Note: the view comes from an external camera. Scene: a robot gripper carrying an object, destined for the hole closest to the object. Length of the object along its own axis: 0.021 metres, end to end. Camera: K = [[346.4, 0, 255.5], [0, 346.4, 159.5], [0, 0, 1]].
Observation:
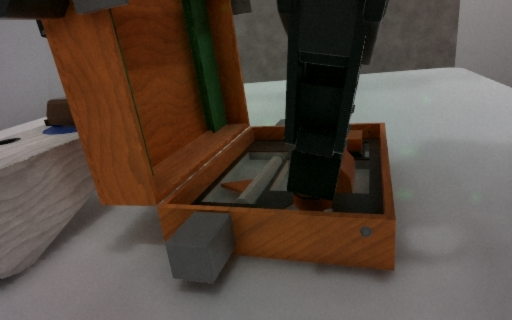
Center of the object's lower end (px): [313, 204]
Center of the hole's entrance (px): [308, 208]
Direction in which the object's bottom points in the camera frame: [0.12, 0.94, 0.33]
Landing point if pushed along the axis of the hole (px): [313, 206]
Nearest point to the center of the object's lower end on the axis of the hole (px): [308, 206]
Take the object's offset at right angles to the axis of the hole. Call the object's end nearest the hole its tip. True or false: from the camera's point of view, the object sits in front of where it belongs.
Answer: False
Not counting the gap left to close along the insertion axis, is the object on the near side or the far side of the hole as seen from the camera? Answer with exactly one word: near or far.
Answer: far
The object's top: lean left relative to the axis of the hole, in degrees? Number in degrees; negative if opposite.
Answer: 0
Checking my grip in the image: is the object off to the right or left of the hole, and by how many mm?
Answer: Right, 2.3 mm
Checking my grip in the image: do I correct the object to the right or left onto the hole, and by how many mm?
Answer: Left, 2.3 mm
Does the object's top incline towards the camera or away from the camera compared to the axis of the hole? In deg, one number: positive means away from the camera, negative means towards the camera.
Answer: 1
